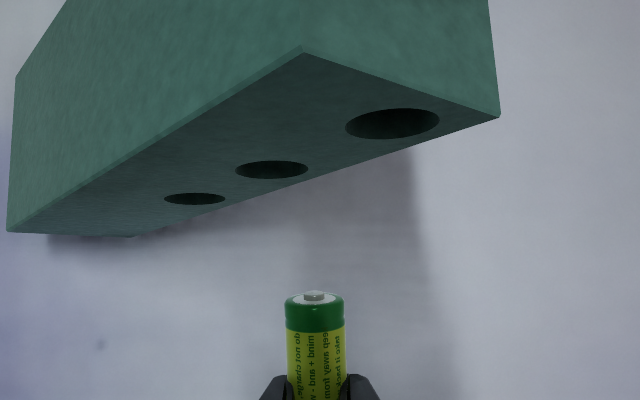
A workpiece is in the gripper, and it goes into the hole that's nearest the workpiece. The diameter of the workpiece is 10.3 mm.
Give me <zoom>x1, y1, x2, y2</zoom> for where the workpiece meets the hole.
<zoom>120, 30, 490, 400</zoom>
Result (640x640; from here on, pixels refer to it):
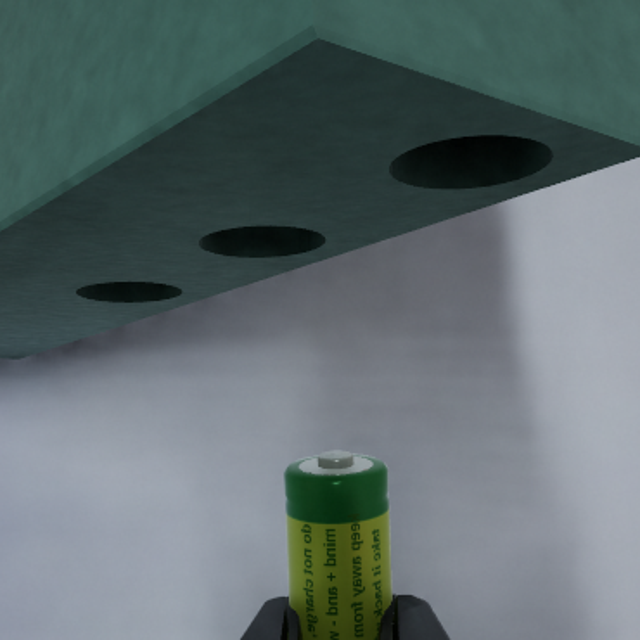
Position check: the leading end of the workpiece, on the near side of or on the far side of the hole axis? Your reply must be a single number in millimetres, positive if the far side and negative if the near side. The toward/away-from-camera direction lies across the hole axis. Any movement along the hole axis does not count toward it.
0
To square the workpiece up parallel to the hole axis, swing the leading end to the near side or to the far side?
Far side
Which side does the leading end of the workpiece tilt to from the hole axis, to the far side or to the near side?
Near side
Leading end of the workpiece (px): [335, 454]
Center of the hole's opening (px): [262, 242]
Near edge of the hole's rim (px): [259, 225]
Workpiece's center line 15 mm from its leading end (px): [340, 602]
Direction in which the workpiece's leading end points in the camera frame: [-0.03, -1.00, -0.07]
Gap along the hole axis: 22 mm
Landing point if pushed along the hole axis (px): [325, 239]
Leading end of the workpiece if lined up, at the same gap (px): [269, 457]
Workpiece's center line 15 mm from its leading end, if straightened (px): [342, 613]
